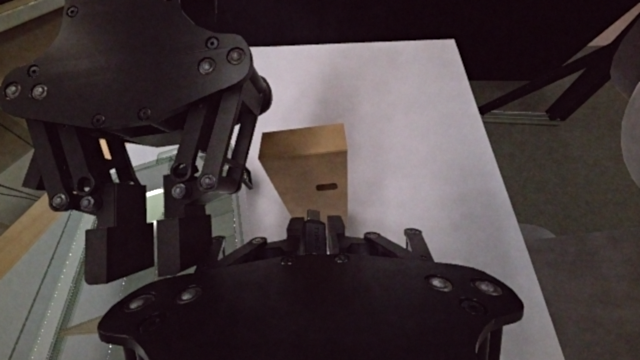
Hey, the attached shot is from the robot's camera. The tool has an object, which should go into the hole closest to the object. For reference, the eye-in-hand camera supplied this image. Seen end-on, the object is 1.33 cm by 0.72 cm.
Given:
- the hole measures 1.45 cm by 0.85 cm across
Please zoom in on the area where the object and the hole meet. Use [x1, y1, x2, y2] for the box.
[270, 160, 380, 270]
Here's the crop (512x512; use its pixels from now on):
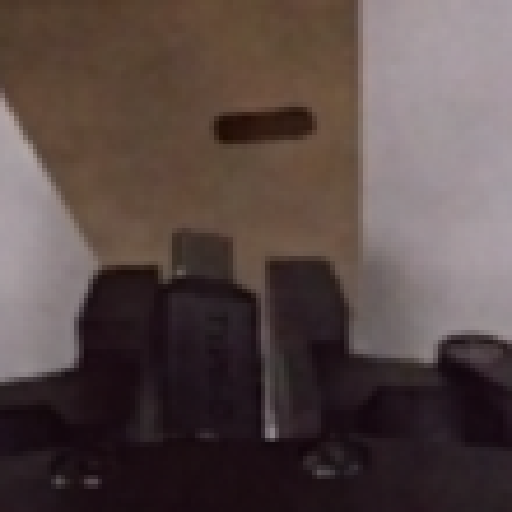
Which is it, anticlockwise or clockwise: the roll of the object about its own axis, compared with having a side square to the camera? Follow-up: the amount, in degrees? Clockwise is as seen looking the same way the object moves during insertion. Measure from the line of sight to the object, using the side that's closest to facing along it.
24 degrees clockwise
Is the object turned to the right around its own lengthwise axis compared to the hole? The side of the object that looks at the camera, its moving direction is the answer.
Yes
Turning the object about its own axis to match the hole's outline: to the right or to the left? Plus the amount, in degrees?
32 degrees left
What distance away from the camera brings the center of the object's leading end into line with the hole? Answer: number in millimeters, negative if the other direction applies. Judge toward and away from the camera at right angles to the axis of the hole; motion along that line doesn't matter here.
3.5
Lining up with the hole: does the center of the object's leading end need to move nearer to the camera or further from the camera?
Further
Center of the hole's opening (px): (264, 126)
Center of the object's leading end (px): (202, 236)
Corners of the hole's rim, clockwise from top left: (209, 115), (313, 105), (316, 137), (217, 146)
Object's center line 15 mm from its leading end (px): (206, 350)
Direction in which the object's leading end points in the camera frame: [-0.04, -0.83, 0.56]
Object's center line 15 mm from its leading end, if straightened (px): (205, 349)
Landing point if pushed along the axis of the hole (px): (199, 116)
